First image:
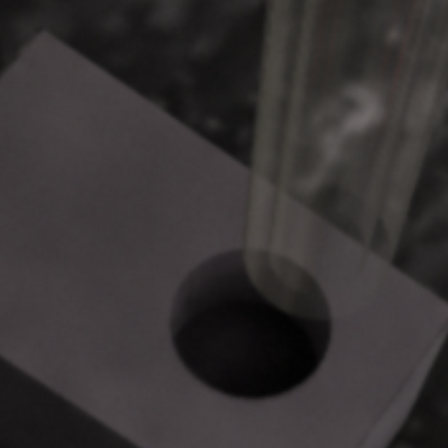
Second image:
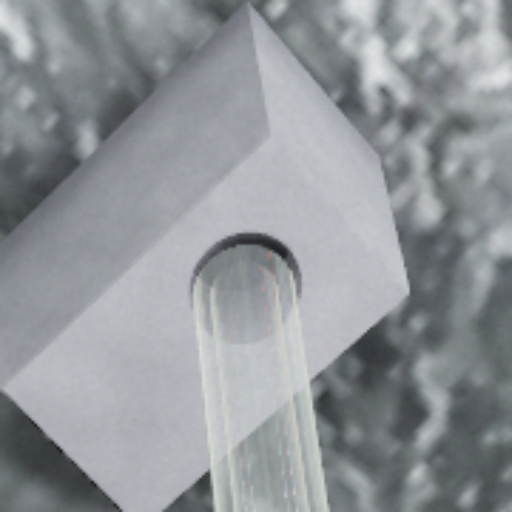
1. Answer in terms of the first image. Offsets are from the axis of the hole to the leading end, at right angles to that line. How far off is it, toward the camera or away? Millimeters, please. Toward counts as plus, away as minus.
-2.7 mm
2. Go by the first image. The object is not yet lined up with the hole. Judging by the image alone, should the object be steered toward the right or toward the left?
Toward the left
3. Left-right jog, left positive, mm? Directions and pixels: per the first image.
3.4 mm
